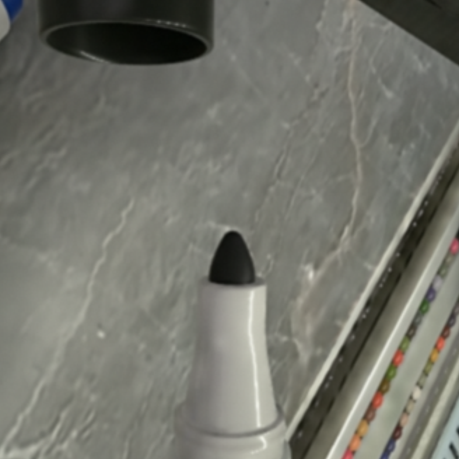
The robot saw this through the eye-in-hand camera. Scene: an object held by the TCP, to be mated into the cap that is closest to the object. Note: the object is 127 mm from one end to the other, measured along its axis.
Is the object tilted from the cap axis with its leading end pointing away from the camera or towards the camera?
towards
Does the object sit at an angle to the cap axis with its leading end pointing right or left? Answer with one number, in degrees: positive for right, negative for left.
-1
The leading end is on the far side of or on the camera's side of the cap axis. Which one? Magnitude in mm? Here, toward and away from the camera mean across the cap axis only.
far side, 4.6 mm
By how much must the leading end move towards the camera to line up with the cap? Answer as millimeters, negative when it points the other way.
4.6
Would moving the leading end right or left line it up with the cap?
left
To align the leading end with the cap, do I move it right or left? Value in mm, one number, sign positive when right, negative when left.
-9.3
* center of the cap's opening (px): (127, 46)
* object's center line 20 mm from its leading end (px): (229, 417)
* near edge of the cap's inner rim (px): (119, 23)
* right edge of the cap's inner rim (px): (203, 48)
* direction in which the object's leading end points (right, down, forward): [0.01, -0.94, -0.35]
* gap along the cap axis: 14.8 mm
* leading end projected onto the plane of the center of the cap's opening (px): (236, 62)
